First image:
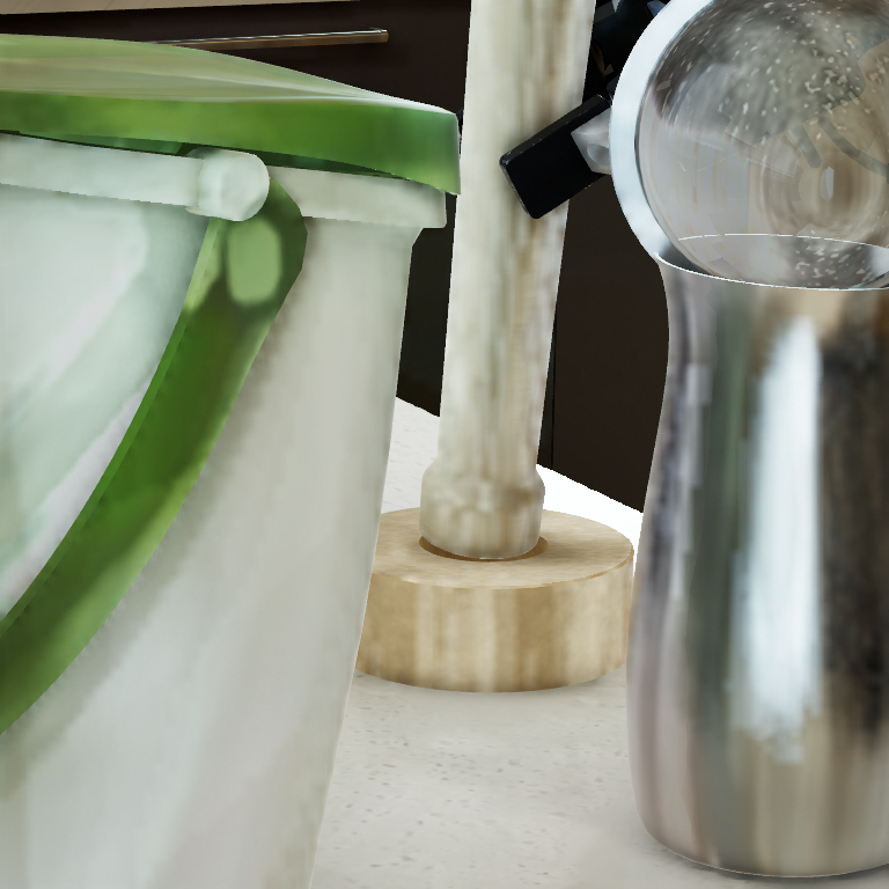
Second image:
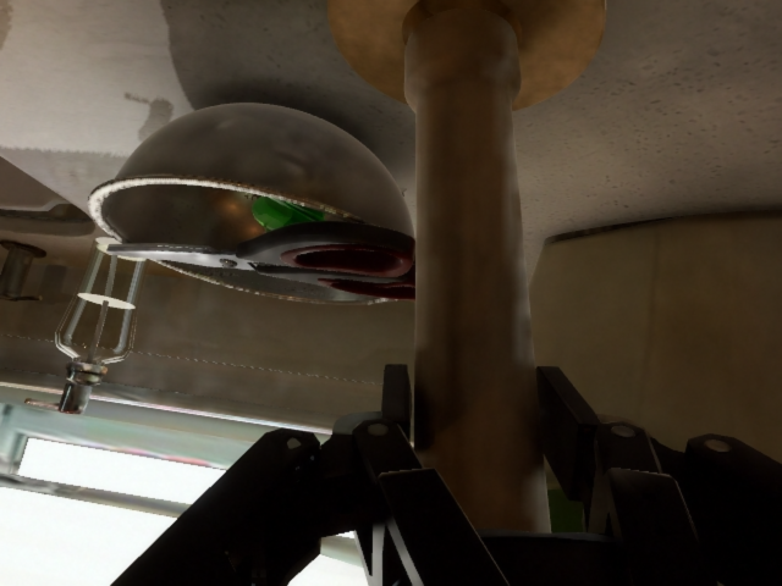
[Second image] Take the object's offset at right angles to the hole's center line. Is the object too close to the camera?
No.
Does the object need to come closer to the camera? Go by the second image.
Yes.
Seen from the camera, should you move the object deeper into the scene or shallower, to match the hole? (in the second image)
Shallower
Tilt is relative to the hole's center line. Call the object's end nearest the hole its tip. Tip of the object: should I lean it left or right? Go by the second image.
Right.
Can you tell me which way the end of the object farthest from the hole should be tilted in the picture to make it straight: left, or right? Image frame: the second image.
Left
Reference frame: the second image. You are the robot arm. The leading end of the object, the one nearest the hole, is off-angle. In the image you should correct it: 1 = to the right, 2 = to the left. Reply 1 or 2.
1
